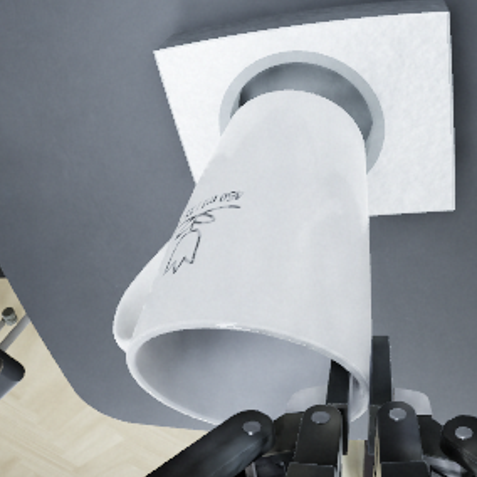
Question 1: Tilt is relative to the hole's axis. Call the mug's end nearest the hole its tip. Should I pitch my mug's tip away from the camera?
Yes.

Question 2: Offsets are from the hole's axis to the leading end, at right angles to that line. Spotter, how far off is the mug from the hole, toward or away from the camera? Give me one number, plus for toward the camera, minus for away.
-4 mm

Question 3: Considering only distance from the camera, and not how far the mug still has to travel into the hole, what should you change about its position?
Move it closer to the camera
